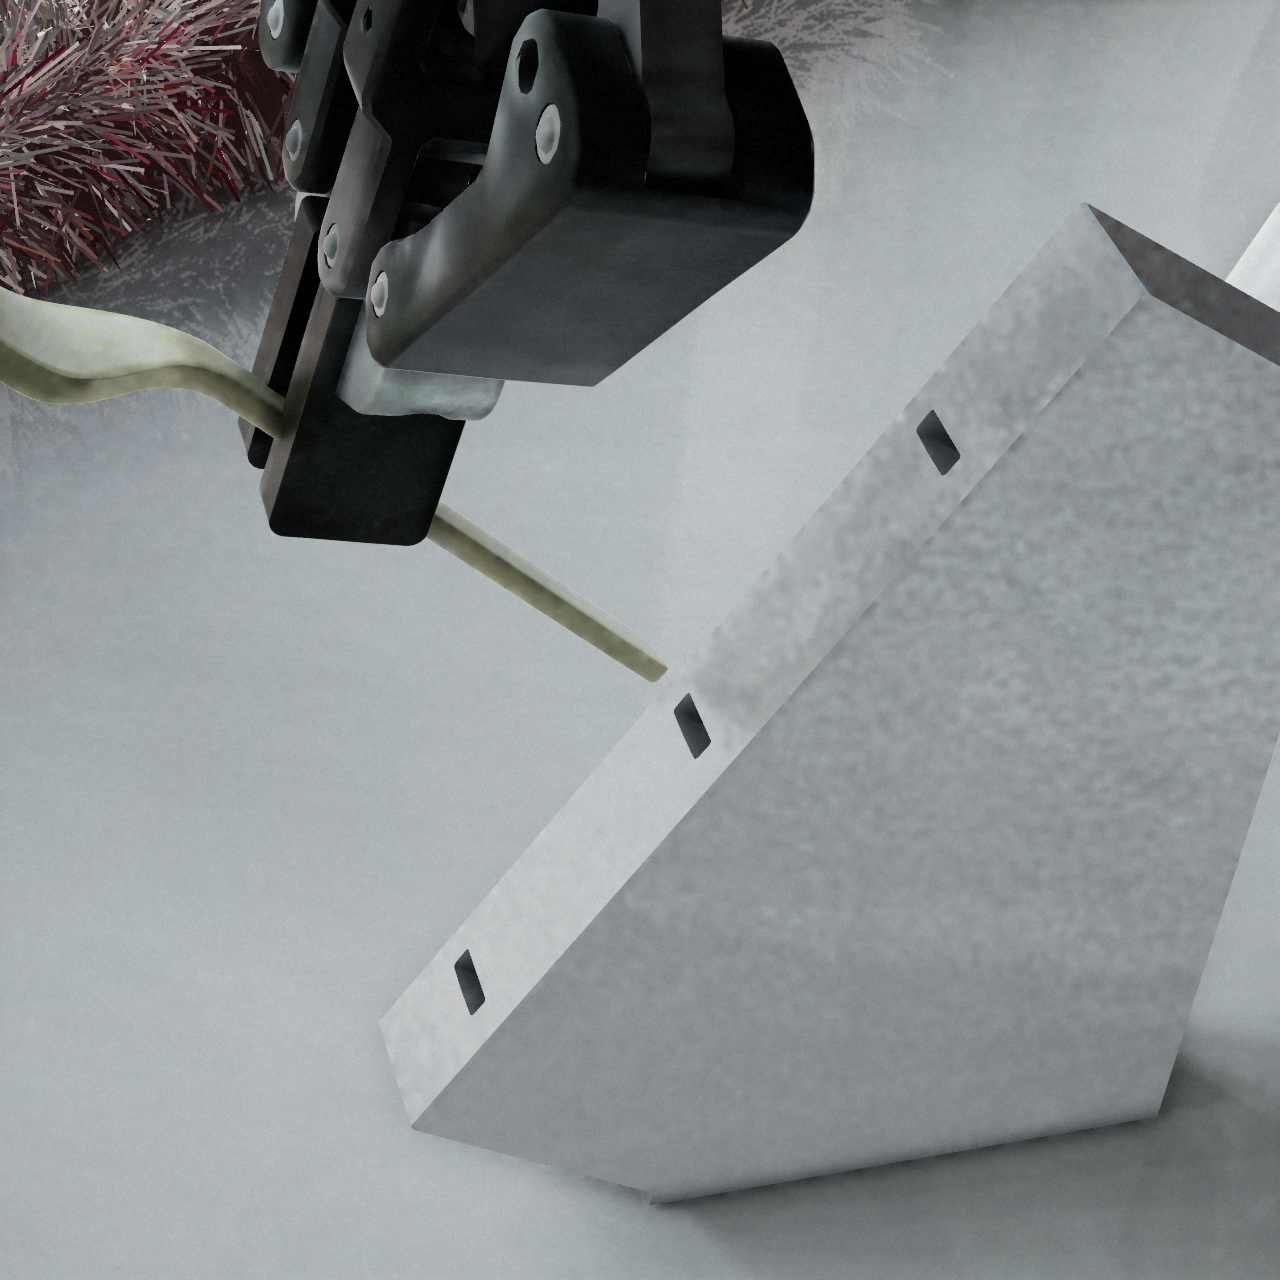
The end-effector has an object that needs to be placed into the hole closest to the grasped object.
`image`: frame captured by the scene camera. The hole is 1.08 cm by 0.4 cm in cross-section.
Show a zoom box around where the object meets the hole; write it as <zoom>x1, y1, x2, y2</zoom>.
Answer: <zoom>400, 490, 820, 910</zoom>
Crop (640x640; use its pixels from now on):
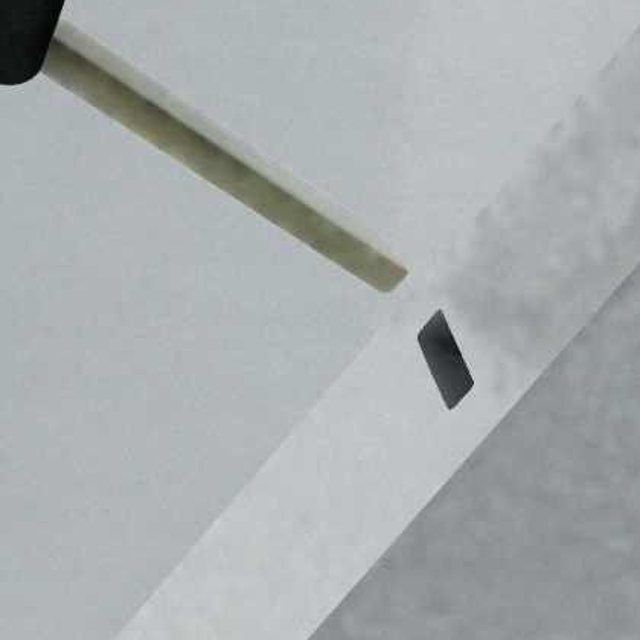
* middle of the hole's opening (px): (444, 360)
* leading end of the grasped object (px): (378, 260)
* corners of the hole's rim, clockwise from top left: (440, 306), (475, 384), (449, 414), (414, 336)
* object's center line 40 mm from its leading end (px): (85, 67)
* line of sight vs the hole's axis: 53 degrees
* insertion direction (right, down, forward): [0.75, 0.30, 0.58]
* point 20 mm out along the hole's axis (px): (279, 297)
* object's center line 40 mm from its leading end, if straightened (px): (33, 124)
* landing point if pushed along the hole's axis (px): (457, 291)
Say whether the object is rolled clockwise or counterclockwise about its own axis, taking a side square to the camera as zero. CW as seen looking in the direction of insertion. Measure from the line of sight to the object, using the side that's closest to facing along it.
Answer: clockwise
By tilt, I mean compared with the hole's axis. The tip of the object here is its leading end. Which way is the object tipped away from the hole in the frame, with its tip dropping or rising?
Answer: dropping
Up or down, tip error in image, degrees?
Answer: Down 9°
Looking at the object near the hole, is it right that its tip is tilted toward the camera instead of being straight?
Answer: No
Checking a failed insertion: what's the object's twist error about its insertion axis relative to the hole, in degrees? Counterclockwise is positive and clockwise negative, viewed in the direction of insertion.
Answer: 11°
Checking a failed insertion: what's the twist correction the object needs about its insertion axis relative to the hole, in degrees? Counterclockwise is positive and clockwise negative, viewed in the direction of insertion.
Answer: -11°
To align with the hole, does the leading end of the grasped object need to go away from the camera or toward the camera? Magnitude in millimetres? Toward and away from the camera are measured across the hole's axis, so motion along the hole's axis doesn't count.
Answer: toward, 1.9 mm
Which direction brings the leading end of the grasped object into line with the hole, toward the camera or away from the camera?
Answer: toward
